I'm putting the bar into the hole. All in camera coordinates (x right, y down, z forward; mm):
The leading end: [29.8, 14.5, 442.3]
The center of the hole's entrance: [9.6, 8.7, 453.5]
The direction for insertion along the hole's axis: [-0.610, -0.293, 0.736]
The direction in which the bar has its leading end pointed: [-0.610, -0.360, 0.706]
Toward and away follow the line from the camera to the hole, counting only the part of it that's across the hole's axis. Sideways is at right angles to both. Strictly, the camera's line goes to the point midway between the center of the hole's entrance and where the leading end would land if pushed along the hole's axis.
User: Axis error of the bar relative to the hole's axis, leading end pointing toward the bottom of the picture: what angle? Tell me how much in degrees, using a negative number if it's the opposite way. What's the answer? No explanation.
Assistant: -3.4
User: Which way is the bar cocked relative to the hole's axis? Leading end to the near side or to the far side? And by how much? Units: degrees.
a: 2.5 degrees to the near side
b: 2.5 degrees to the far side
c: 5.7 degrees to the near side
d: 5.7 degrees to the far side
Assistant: a
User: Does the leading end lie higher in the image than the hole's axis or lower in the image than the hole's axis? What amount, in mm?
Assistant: Higher, 3.6 mm
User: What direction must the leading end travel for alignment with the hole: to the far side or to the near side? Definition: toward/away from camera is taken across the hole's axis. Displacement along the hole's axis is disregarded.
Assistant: Near side
